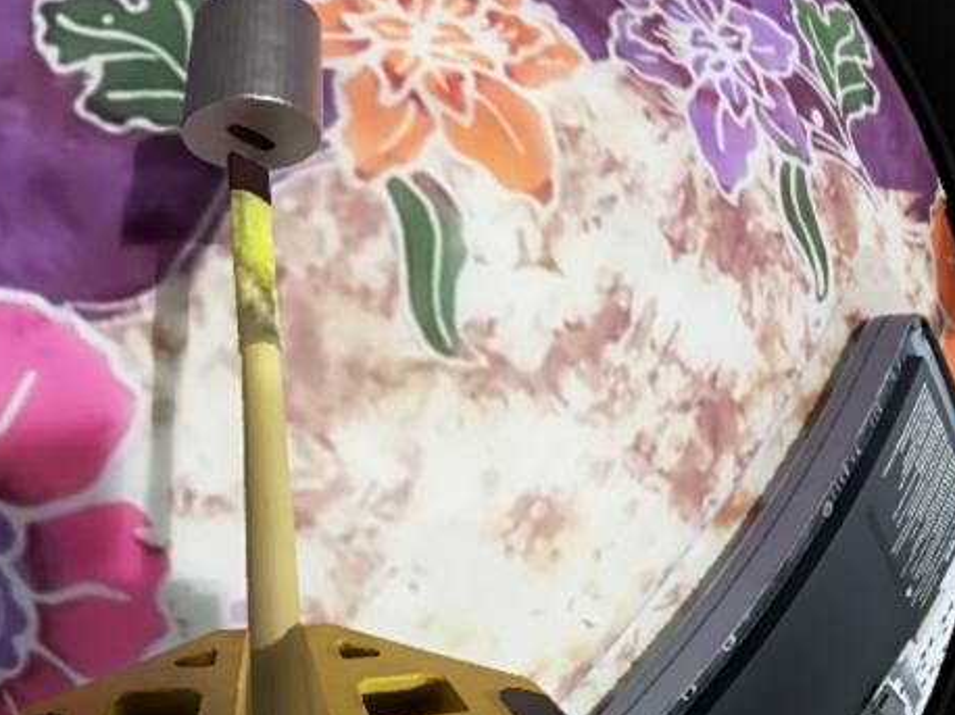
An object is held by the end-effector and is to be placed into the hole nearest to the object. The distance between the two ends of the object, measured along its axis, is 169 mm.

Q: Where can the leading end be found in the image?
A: (247, 160)

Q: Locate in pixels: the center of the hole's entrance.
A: (251, 137)

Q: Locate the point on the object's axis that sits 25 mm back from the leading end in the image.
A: (254, 267)

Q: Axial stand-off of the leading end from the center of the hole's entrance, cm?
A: 0.16 cm

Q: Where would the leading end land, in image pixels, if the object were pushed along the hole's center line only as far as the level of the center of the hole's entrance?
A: (248, 153)

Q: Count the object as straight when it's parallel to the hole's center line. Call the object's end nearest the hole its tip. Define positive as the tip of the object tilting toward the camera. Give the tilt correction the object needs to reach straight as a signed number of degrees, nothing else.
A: 8

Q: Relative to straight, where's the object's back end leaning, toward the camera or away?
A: It's leaning toward the camera.

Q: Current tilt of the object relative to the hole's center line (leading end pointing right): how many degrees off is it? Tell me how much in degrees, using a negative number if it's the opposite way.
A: -5

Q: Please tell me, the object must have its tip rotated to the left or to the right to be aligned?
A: To the right.

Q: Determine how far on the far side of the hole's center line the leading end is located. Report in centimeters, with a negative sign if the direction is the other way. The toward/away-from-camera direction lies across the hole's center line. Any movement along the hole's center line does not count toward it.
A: 0.59

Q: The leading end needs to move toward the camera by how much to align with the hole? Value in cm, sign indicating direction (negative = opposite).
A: 0.59
